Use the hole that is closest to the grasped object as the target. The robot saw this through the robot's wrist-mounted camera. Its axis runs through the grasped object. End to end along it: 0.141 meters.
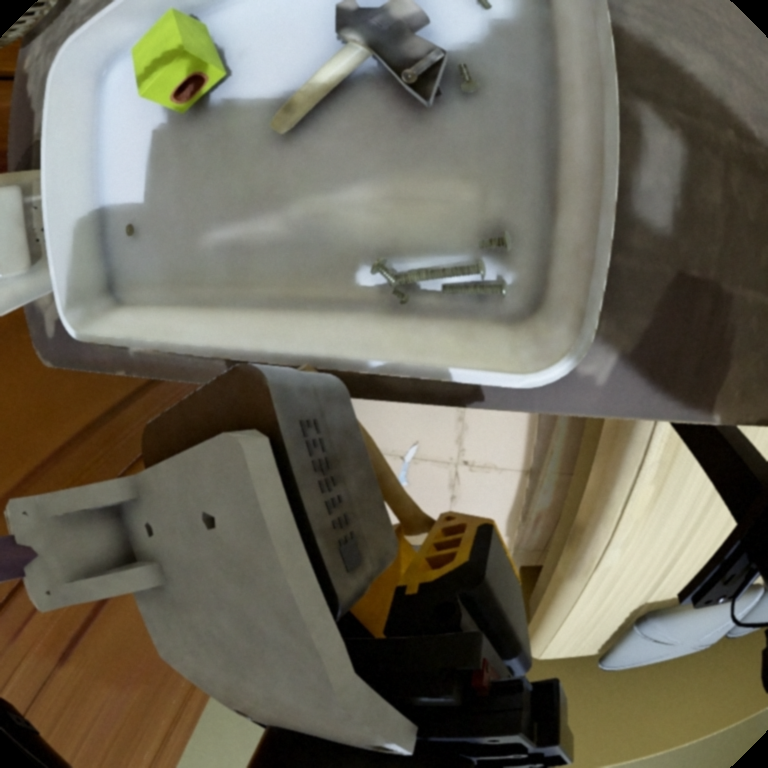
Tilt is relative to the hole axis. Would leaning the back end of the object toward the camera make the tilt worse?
No

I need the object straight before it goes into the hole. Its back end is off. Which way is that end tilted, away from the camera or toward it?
Away from the camera.

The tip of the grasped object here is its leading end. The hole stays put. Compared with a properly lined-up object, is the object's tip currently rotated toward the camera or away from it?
The tip is rotated 15° toward the camera.

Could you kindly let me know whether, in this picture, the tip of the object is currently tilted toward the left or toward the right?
The tip is tilted toward the left.

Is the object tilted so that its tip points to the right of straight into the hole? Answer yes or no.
no

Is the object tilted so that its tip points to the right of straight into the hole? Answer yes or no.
no

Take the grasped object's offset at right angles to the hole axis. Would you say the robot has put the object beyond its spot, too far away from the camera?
Yes
